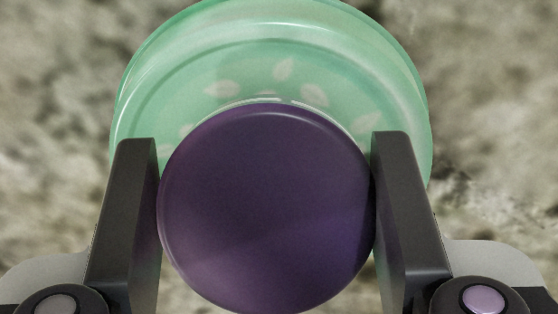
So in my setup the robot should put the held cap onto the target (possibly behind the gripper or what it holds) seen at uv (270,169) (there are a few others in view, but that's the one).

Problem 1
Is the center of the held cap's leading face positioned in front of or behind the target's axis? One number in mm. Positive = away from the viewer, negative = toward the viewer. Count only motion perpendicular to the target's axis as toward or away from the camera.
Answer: -2.9
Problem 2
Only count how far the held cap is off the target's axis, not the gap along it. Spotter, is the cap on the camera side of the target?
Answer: Yes
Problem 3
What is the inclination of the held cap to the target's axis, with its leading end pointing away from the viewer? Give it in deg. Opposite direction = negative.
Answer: 22
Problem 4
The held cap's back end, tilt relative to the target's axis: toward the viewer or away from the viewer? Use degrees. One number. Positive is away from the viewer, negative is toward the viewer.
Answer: -22
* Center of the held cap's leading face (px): (268, 195)
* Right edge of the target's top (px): (432, 171)
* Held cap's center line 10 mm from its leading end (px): (267, 210)
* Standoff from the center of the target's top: 12.6 mm
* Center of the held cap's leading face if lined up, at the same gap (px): (270, 207)
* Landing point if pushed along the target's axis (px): (268, 158)
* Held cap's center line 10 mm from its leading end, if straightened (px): (267, 229)
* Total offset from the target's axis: 2.9 mm
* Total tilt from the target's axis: 22 deg
